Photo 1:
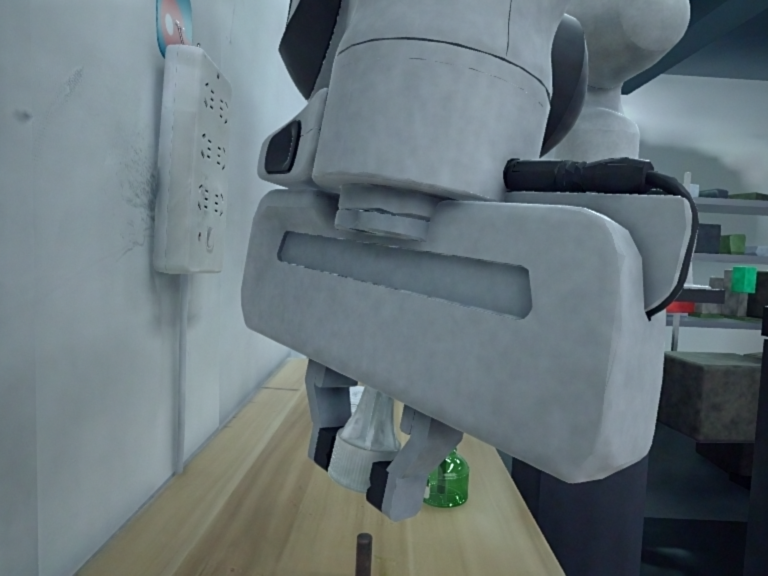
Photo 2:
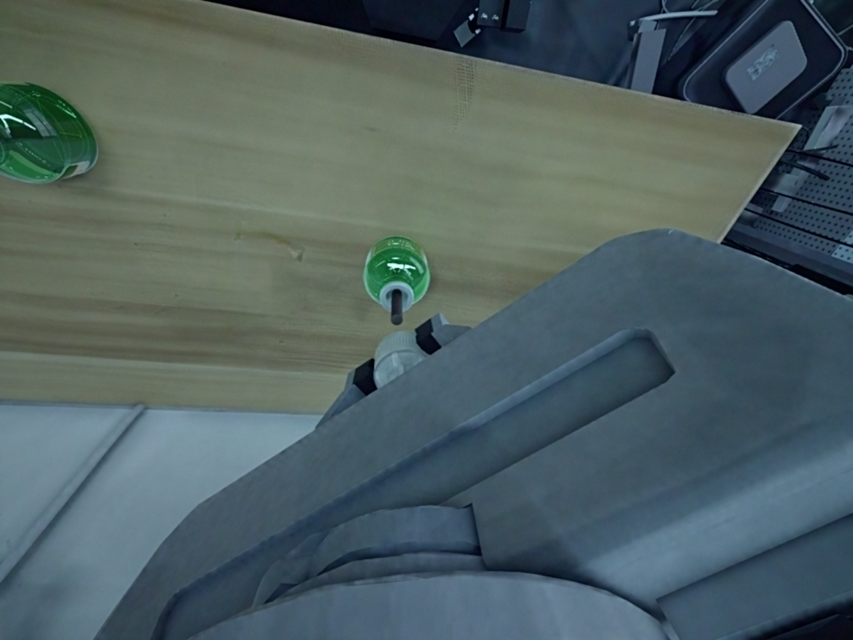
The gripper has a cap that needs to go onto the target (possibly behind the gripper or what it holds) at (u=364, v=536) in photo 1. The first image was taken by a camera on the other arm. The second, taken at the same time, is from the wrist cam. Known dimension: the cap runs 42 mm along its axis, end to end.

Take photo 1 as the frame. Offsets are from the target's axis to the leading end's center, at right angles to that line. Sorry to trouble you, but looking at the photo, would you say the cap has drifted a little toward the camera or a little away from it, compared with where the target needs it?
toward

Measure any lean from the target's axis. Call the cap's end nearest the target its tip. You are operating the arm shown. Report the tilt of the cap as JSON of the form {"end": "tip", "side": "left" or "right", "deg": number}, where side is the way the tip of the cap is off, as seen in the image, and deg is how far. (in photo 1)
{"end": "tip", "side": "left", "deg": 9}

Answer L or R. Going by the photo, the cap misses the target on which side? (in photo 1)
L

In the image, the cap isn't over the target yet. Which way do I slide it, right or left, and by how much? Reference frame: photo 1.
Right, 2.6 mm
